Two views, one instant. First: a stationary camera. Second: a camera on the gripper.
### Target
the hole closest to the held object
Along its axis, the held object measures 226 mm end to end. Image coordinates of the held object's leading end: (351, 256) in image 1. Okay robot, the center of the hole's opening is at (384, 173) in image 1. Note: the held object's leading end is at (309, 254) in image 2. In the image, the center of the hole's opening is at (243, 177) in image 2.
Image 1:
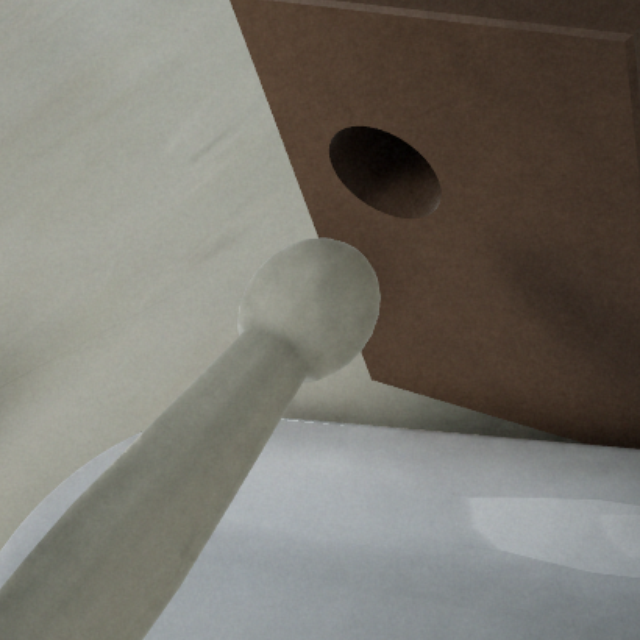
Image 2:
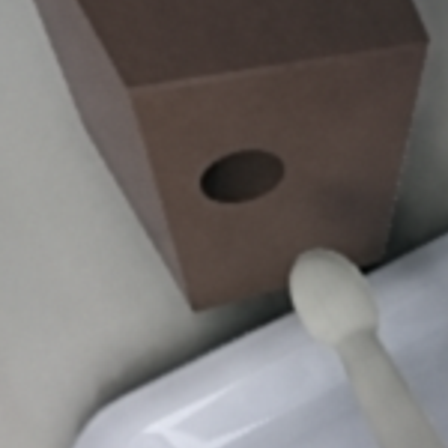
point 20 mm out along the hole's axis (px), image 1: (303, 287)
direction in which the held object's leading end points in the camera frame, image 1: [0.54, -0.71, 0.46]
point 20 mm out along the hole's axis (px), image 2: (304, 291)
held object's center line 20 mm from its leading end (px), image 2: (365, 358)
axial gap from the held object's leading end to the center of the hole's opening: 14.9 mm
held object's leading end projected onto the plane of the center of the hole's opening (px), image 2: (264, 168)
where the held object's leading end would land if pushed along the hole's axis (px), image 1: (410, 171)

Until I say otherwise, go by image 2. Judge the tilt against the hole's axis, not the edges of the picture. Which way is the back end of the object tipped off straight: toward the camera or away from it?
The back end is tipped toward the camera.

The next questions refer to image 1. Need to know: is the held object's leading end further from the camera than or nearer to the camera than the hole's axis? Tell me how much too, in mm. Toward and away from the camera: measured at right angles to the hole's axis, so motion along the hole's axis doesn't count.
nearer, 3.6 mm

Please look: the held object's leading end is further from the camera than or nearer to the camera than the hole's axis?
nearer
